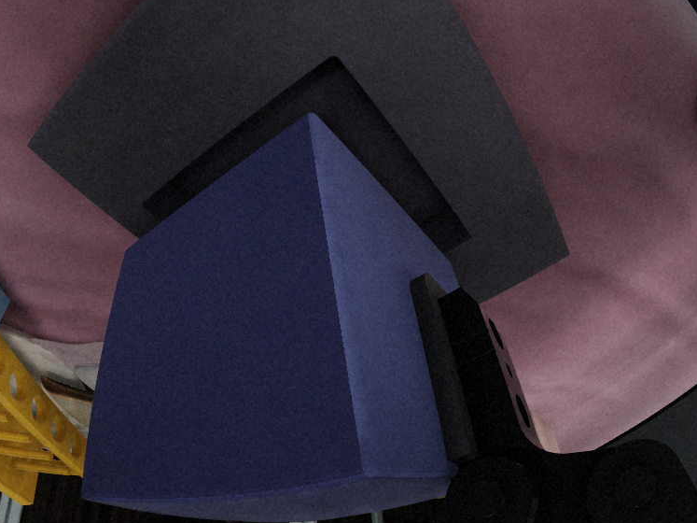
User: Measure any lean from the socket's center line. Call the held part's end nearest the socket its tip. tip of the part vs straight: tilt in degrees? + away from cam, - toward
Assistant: -3°
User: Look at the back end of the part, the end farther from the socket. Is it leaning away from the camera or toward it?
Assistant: Away
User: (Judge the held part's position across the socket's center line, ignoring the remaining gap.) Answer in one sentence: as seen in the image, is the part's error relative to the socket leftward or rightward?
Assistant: Its error is leftward.
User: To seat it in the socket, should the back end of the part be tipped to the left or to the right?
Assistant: left
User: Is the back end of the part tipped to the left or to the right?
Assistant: right
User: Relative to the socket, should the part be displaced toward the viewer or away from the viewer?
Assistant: Toward the viewer
